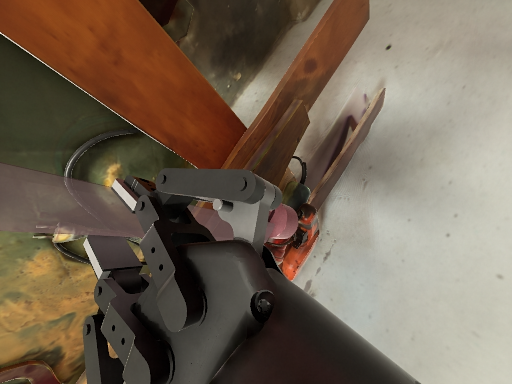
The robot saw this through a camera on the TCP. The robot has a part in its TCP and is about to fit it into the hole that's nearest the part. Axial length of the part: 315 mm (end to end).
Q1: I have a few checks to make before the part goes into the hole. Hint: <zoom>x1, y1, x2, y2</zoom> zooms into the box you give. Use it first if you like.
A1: <zoom>180, 190, 280, 290</zoom>
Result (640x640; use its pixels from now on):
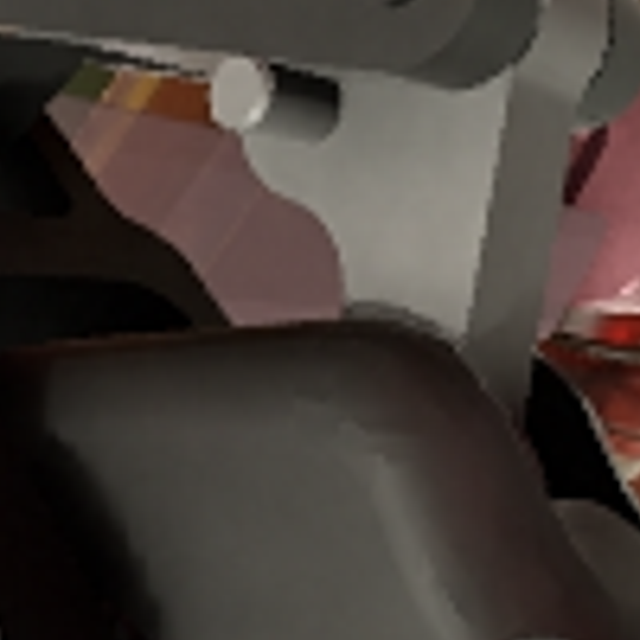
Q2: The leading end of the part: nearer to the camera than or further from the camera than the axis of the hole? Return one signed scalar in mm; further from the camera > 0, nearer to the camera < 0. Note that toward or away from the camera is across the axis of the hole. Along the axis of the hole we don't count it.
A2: -6.0
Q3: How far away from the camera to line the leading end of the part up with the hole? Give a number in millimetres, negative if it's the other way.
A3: 6.0
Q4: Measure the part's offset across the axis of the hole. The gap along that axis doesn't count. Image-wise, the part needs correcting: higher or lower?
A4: Higher
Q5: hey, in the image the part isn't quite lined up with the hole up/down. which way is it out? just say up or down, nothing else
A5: down
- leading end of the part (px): (577, 280)
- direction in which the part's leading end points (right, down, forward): [0.54, 0.23, 0.81]
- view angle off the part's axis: 29 degrees
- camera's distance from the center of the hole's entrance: 32.5 cm
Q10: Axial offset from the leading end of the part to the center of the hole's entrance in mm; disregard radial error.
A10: Can't tell exactly at this size: probably 0 to 21 mm. A closer look would settle it.
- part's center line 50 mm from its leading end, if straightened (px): (463, 265)
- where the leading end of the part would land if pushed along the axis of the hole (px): (579, 280)
